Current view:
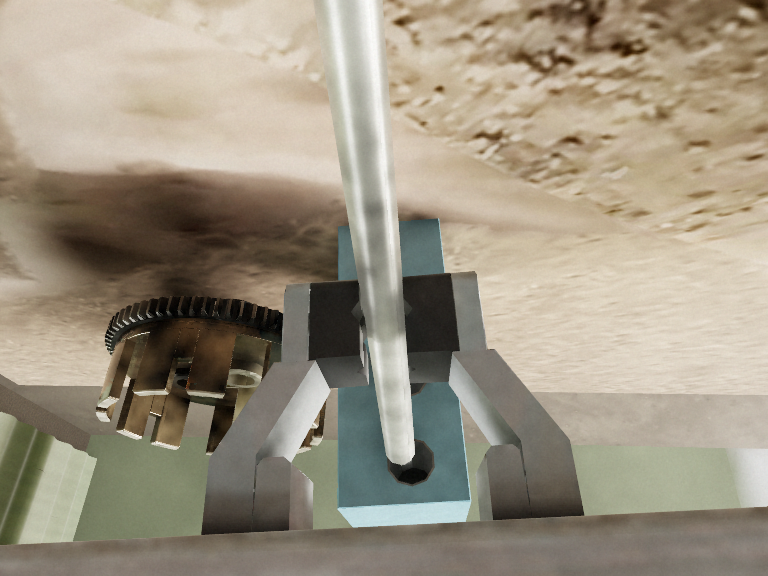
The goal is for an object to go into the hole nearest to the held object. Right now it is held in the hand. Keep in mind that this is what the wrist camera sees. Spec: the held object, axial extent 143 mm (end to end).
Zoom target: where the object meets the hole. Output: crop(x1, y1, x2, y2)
crop(340, 410, 460, 530)
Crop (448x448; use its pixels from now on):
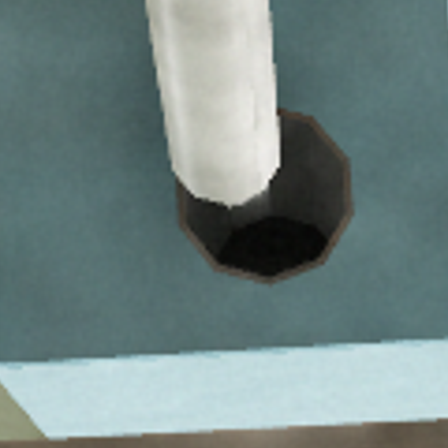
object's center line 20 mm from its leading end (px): (211, 30)
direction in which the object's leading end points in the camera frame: [0.07, 0.66, 0.75]
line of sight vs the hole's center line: 13.9°
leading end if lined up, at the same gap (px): (256, 142)
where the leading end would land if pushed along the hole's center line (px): (235, 199)
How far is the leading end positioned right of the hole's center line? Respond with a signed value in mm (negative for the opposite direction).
-2.5
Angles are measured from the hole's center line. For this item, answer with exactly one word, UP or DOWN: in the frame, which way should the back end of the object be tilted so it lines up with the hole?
DOWN
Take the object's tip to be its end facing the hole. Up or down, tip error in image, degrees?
Down 10.1°
